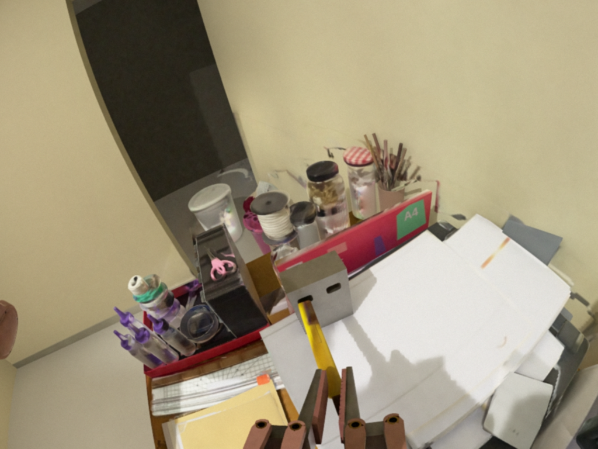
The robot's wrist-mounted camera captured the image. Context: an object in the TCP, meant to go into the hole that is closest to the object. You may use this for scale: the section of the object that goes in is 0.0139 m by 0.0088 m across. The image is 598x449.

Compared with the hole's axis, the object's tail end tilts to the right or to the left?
Left
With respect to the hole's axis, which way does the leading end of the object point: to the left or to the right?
Right
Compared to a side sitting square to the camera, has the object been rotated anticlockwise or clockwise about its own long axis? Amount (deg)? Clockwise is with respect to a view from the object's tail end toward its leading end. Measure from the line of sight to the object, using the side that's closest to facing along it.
Unclear from this view: probably between 11.0 degrees clockwise and 20.0 degrees anticlockwise. I'd look again from closer, or from another side.
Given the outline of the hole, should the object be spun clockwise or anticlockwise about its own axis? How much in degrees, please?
Hard to tell from this view: somewhere between 7.0 degrees clockwise and 24.0 degrees anticlockwise. I'd look again from closer, or from another side.
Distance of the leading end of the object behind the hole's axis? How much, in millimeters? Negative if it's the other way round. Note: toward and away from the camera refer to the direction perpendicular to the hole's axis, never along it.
-8.4
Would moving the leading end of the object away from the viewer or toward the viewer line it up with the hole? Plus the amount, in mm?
8.4 mm away
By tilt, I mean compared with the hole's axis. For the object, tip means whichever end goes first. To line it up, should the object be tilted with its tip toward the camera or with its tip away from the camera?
Tilt it 12.2° with its tip toward the camera.
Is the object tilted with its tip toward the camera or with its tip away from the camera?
It's tilted 12.2° with its tip away from the camera.
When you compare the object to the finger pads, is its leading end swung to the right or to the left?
Left
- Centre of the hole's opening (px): [305, 300]
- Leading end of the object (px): [304, 303]
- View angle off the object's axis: 42.3 degrees
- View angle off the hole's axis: 53.9 degrees
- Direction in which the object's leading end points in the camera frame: [-0.20, -0.38, 0.90]
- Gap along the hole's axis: 9.4 mm
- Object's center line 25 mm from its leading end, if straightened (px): [312, 322]
